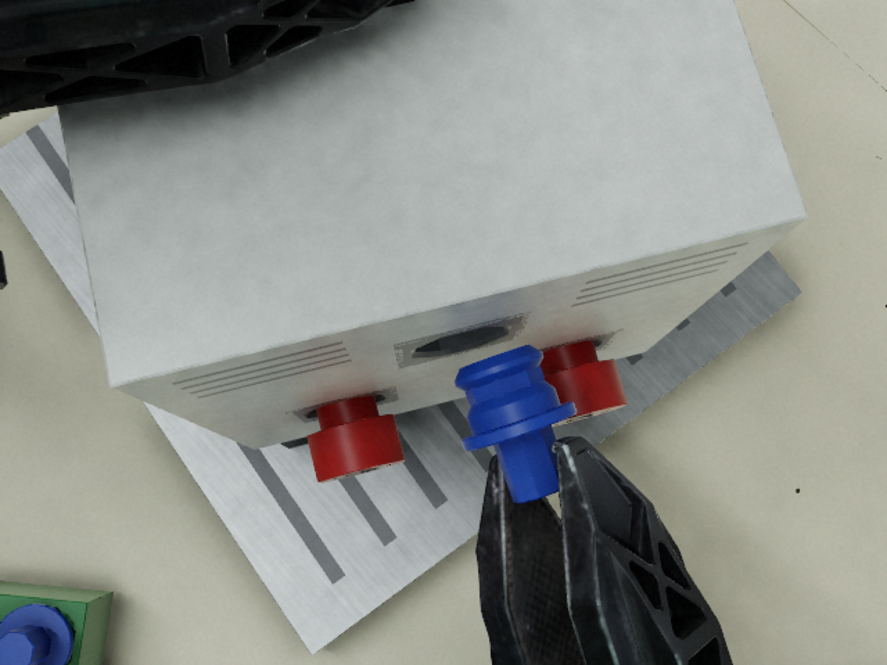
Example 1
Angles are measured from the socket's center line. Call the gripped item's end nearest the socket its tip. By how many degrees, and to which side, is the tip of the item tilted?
5° to the left
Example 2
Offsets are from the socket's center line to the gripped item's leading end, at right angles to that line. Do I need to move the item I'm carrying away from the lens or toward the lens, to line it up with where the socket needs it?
I need to move it away from the lens.
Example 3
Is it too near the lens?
Yes
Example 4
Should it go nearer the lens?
No
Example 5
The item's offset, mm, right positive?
5.9 mm
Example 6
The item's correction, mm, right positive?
-5.9 mm
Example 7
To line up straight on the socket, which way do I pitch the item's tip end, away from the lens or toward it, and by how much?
Away from the lens, 7°
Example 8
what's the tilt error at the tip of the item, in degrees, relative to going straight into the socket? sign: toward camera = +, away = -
+7°
